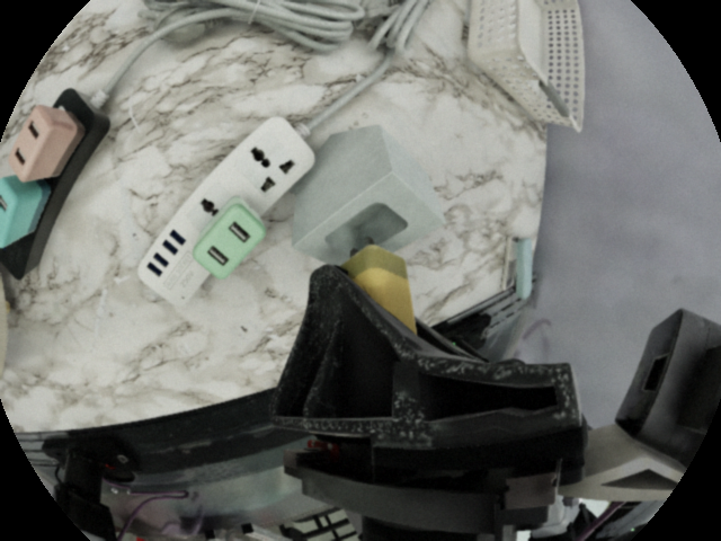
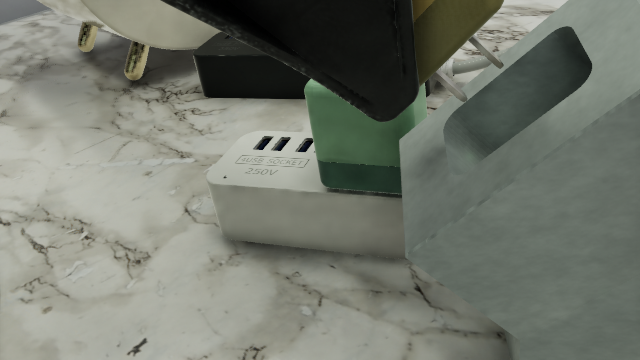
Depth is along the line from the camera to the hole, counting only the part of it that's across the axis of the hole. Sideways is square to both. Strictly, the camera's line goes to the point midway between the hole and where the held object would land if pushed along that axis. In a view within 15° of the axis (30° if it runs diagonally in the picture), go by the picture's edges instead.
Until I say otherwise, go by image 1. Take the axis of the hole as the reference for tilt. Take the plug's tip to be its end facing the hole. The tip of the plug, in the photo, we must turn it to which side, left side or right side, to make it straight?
left

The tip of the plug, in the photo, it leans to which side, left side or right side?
right

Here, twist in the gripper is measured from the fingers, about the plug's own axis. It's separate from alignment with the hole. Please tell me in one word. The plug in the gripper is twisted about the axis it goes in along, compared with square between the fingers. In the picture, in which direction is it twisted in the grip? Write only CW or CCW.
CCW

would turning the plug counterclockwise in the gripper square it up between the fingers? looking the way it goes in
no

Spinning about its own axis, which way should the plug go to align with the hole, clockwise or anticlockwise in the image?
It should go clockwise.

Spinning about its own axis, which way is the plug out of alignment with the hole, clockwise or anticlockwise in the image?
It's out anticlockwise.

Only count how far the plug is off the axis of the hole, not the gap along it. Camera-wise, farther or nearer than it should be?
Nearer

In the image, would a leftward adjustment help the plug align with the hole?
No

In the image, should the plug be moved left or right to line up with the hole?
Right
